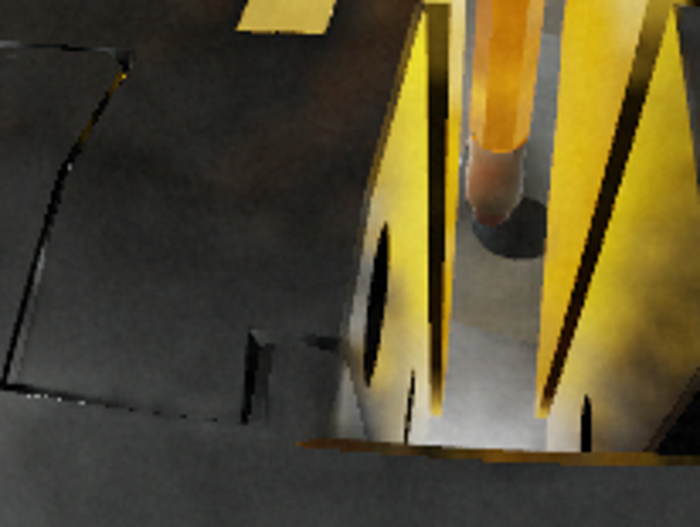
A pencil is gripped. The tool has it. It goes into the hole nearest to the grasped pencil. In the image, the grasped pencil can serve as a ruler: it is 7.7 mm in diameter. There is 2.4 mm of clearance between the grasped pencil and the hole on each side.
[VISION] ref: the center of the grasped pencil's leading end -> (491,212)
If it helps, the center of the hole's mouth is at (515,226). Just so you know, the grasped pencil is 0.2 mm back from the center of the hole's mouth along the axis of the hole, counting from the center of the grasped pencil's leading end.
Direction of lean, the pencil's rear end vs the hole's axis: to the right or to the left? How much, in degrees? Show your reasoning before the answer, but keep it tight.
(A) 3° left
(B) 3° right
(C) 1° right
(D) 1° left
Leading end at (491,212)
30 mm back along its center line: (506,46)
If it were straight, that would be at (521,42)
The difference has a component of 13.2 px to the left
At about 8.26 px/mm, that's 13.2 / 8.26 = 1.6 mm
Its rear end leans asin(1.6 / 30) = 3° that way, so its leading end points to the right
=> A

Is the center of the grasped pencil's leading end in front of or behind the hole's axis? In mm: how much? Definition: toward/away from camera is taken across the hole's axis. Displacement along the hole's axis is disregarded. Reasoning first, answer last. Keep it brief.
Leading end at (491,212), hole at (515,226)
Gap along the axis ≈ 0.2 mm
Pushed straight in, it lands at (491,214)
Its miss has a component of 7.6 px away from the viewer
Scale that way ≈ 5.08 px/mm
Offset = 7.6 / 5.08 = 1.5 mm
=> 1.5 mm behind

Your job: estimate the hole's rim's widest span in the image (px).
88

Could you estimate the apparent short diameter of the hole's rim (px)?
63

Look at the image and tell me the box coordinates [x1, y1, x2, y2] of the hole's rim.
[471, 195, 558, 260]

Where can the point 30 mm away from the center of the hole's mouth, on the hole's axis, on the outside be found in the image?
(550,56)

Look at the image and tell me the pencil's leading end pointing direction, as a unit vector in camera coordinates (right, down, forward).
[-0.04, 0.74, 0.68]
